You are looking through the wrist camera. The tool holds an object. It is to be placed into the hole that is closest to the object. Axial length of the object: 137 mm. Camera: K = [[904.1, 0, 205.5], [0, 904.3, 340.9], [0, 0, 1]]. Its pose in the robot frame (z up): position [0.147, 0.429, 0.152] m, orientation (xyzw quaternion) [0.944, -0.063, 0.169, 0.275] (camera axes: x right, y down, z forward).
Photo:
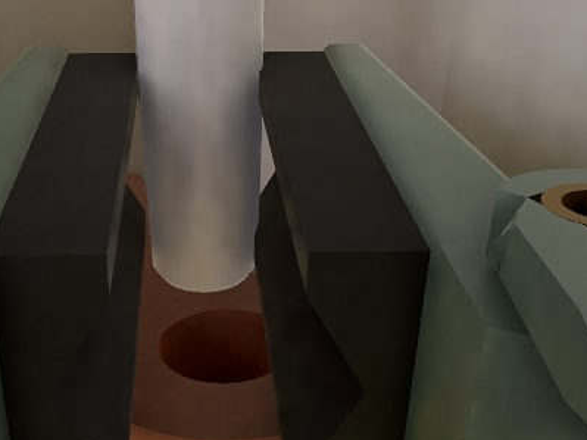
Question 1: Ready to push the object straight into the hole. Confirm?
Not yet. Shift the object 2.3 mm right and 2.7 mm to the far side. Then guide it straight in.

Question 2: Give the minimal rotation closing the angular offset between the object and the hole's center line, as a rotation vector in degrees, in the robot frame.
[0, 0, 0]

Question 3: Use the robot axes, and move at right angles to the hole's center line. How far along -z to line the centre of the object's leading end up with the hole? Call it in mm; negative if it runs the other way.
1.7

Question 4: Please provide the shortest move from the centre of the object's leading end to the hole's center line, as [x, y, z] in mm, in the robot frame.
[3.1, 0.0, -1.7]

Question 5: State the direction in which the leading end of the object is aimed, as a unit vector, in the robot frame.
[-0.01, -1.00, 0.00]

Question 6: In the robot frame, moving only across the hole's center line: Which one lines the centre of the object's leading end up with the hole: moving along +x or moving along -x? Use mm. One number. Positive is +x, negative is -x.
3.1

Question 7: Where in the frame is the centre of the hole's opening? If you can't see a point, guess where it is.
[225, 344]

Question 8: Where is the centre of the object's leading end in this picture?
[205, 271]

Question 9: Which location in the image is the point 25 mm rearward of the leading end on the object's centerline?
[200, 55]

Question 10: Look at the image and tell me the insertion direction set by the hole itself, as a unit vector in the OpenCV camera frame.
[0.03, 0.84, 0.54]

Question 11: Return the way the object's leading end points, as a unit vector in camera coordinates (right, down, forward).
[0.02, 0.84, 0.54]

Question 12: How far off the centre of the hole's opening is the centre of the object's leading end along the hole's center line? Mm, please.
12.0 mm
